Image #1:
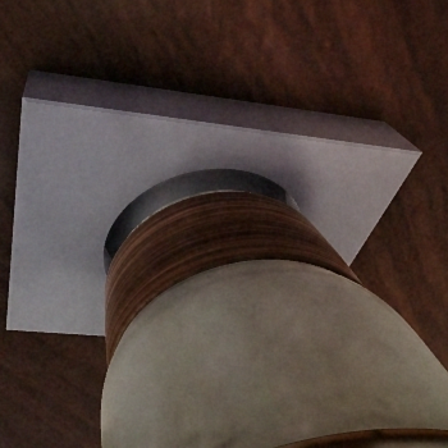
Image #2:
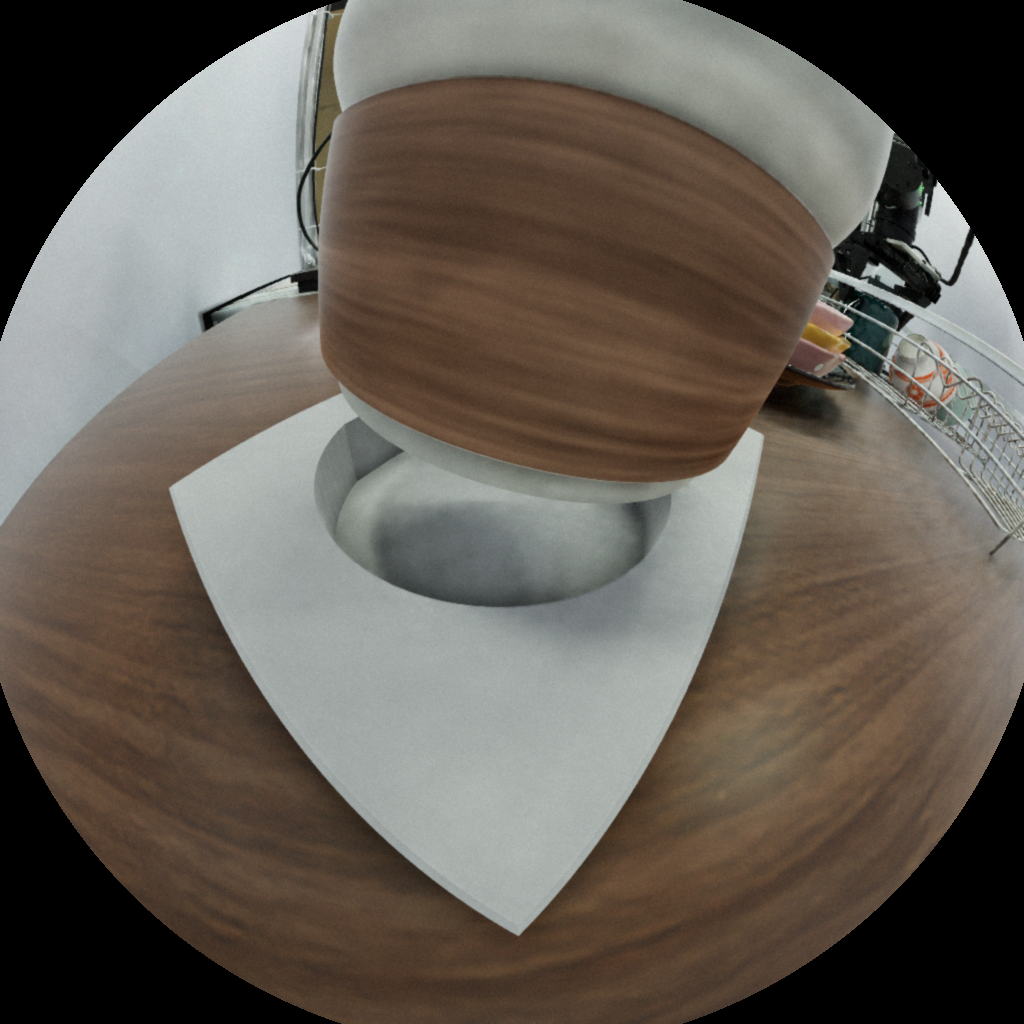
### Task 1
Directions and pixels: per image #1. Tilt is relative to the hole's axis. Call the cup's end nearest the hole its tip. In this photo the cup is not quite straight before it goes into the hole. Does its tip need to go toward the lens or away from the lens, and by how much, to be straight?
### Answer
Toward the lens, 8°
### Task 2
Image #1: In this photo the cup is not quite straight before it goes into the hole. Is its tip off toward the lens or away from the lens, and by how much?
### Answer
Away from the lens, 8°
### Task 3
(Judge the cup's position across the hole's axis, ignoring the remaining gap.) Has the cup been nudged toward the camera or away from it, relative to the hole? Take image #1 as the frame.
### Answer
Toward it
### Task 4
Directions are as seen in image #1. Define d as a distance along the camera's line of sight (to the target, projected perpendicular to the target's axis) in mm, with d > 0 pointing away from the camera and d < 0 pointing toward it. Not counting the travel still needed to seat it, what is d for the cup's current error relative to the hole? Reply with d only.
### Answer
-5.7
